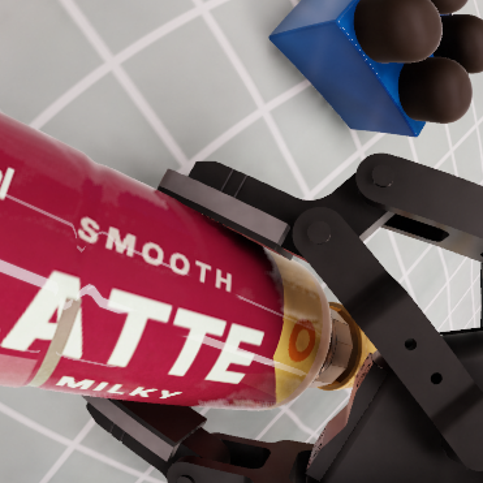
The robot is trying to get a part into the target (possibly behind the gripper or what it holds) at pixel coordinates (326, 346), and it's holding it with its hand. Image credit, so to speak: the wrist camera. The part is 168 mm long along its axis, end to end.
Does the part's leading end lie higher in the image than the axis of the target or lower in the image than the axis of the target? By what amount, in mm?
lower, 0.5 mm
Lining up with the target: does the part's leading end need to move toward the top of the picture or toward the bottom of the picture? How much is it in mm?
up, 0.5 mm
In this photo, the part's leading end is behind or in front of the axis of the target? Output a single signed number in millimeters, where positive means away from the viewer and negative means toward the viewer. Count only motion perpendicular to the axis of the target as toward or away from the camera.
-3.1
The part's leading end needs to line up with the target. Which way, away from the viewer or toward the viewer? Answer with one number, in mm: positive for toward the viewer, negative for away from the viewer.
-3.1
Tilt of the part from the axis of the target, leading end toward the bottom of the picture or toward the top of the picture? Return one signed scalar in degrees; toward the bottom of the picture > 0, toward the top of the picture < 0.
+8
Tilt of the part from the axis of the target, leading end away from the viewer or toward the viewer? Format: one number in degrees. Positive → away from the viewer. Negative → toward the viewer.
+11
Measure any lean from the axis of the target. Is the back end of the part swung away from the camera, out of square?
No
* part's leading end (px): (316, 347)
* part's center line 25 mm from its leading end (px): (281, 337)
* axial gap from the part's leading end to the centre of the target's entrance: 10.0 mm
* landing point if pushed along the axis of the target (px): (331, 347)
